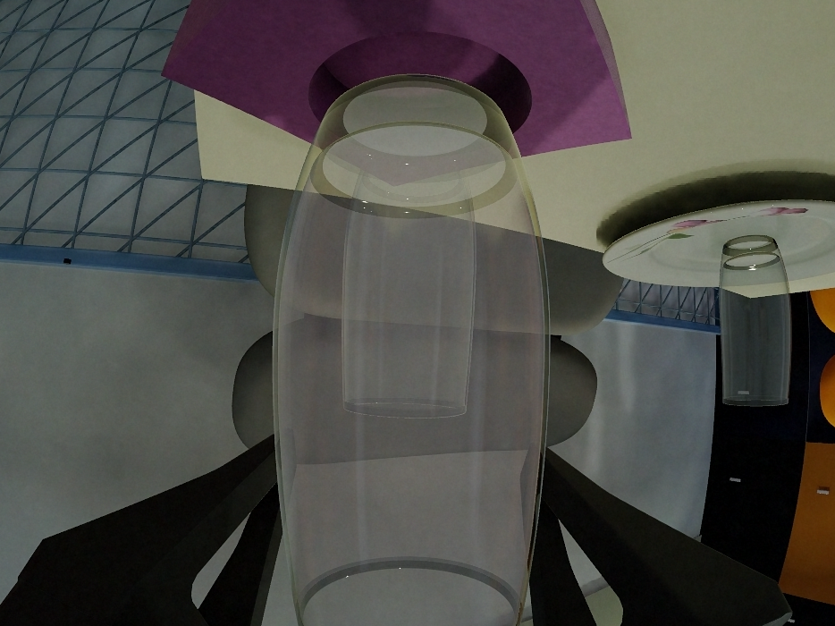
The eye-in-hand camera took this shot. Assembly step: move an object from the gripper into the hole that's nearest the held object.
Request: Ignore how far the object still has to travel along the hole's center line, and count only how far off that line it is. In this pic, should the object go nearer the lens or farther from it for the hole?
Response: Nearer

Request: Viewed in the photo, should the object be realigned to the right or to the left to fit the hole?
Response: Right

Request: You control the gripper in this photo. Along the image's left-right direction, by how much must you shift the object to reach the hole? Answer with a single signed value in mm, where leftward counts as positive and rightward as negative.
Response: -1.1 mm

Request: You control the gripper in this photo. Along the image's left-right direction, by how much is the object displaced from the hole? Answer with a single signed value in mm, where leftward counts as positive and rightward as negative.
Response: +1.1 mm
